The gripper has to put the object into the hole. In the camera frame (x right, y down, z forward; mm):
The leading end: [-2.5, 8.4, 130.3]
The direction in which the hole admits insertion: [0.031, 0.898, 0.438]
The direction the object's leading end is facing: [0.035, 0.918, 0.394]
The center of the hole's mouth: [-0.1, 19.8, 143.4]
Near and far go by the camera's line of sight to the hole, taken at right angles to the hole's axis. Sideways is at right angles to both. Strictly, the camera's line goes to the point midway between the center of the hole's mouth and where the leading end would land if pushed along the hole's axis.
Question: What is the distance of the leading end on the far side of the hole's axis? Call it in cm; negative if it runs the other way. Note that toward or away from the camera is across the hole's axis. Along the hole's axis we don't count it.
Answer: -0.67
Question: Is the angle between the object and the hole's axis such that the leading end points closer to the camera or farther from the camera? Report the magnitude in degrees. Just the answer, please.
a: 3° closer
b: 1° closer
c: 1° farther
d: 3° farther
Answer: a
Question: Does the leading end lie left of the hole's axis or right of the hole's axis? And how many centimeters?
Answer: 0.21 cm left
